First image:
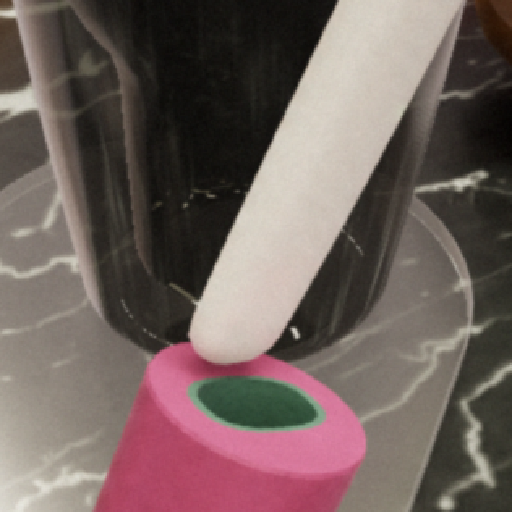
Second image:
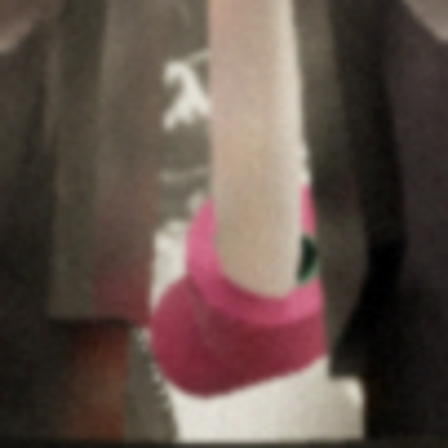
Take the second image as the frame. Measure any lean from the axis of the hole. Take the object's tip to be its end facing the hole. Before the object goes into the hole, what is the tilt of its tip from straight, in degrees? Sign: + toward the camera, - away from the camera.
+4°
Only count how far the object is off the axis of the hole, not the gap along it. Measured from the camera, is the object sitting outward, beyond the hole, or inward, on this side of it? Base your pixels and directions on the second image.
Inward
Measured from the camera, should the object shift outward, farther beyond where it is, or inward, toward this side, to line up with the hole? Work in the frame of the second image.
Outward
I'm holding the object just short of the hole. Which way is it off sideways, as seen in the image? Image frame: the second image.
Left.
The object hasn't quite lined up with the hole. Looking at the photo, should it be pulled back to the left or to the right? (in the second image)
It should be pulled back to the right.
